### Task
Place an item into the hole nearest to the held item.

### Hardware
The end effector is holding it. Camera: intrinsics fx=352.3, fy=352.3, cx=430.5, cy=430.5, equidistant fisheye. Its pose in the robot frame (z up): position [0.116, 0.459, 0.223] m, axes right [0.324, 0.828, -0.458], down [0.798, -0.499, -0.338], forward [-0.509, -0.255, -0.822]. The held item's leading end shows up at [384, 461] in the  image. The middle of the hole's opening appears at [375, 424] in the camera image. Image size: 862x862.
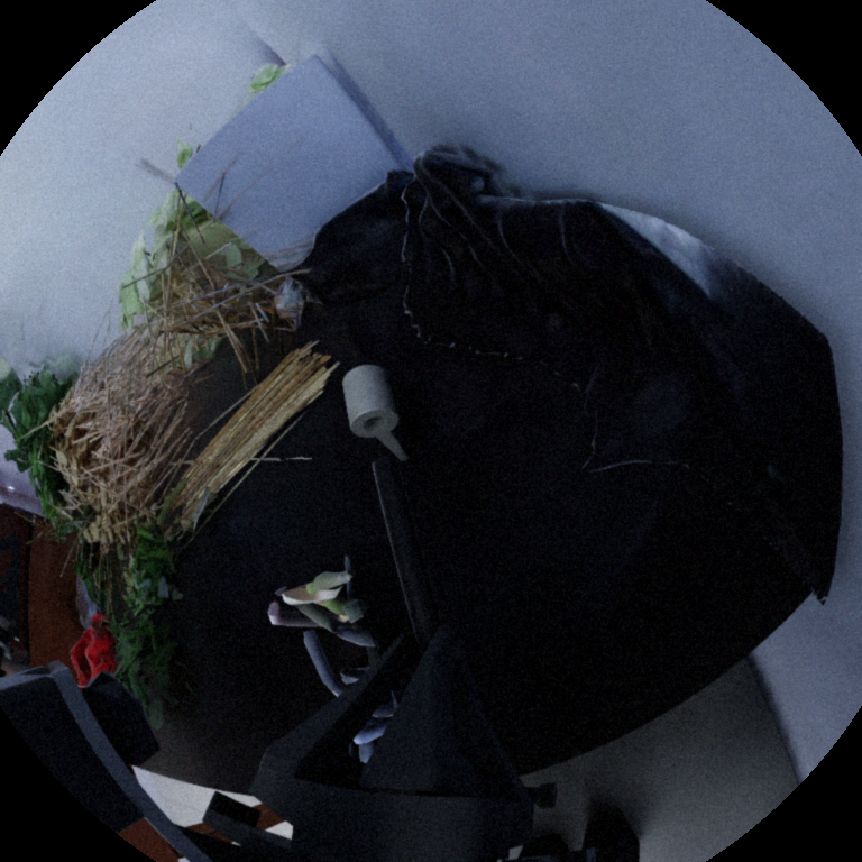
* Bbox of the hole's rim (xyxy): [362, 416, 387, 431]
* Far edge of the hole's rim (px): [376, 430]
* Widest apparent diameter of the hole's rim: 25 px
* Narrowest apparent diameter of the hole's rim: 14 px
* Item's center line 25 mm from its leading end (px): [396, 509]
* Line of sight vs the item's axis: 63°
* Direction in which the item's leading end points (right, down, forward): [-0.27, -0.82, 0.50]
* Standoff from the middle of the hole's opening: 2.36 cm
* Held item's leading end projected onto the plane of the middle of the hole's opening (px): [375, 422]
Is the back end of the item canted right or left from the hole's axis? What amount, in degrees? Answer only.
1° left
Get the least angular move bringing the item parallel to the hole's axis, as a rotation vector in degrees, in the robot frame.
[0, 1, 0]
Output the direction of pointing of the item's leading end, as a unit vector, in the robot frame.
[-1.00, 0.06, -0.01]
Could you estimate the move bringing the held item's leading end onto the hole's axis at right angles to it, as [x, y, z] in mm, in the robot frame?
[-0.1, -1.2, -1.6]
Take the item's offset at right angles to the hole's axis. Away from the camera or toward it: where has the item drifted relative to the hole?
Toward it
